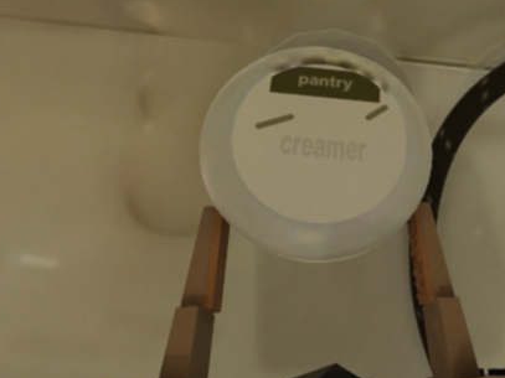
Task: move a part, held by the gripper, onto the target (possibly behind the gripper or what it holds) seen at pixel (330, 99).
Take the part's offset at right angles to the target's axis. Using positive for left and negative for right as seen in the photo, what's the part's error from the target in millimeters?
+3.5 mm
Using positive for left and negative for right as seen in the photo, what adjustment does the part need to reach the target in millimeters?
-3.5 mm
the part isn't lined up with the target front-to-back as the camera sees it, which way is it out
forward, toward the camera
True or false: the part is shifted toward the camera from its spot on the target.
True
